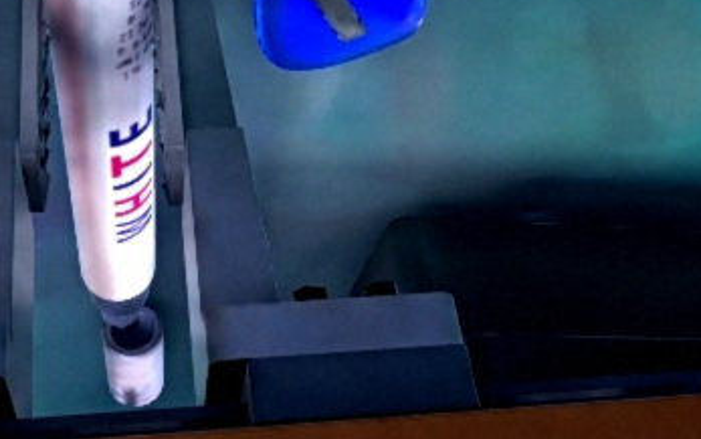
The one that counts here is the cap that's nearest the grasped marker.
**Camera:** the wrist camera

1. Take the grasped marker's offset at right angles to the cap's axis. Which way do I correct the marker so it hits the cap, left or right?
right
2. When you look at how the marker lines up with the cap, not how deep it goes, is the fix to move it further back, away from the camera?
Yes
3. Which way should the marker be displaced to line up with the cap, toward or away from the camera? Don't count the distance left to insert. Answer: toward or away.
away
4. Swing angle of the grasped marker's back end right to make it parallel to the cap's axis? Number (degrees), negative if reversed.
0
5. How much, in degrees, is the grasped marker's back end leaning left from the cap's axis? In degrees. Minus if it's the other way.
0
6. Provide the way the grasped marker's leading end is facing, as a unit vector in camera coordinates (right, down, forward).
[-0.05, 0.56, 0.83]
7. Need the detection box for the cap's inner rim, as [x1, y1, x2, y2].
[110, 310, 154, 349]
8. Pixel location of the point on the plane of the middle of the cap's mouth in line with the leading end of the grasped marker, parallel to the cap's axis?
(123, 339)
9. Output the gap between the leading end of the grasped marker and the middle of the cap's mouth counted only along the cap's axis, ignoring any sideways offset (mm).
7 mm
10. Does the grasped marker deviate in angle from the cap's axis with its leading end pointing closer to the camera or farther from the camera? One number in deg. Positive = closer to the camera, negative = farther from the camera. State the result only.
-9
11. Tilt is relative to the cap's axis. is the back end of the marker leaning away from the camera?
no
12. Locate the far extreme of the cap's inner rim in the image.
(130, 310)
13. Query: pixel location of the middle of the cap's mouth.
(132, 329)
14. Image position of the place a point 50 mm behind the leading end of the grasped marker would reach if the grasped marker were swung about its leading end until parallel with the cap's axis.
(111, 203)
